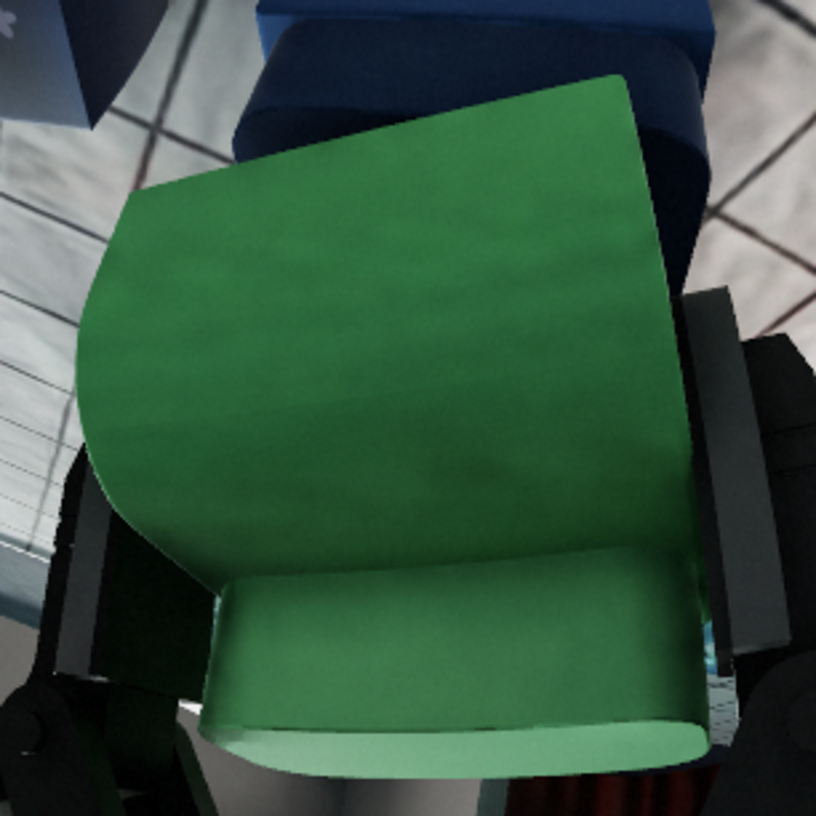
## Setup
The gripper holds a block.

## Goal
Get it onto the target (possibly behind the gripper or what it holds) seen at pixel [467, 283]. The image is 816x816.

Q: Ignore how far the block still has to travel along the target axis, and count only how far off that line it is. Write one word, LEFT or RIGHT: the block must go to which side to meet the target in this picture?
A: RIGHT
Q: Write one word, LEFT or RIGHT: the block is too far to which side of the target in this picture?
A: LEFT
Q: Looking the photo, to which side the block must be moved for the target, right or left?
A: Right
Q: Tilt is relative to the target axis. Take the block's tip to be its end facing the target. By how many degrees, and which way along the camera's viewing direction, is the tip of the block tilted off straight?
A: 3° away from the camera
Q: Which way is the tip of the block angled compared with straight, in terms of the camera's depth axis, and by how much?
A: Away from the camera, 3°
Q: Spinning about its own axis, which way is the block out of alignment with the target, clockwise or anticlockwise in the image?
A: It's out anticlockwise.
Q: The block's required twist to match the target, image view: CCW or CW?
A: CW
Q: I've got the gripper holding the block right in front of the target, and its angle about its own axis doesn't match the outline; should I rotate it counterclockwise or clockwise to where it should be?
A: Rotate it 17° clockwise.
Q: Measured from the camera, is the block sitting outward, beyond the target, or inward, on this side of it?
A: Outward
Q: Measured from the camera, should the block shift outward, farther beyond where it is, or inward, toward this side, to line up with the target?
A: Inward
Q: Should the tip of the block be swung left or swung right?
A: It should be swung right.
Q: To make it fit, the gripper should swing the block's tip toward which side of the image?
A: Right
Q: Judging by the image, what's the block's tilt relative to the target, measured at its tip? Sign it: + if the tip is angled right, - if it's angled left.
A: -5°
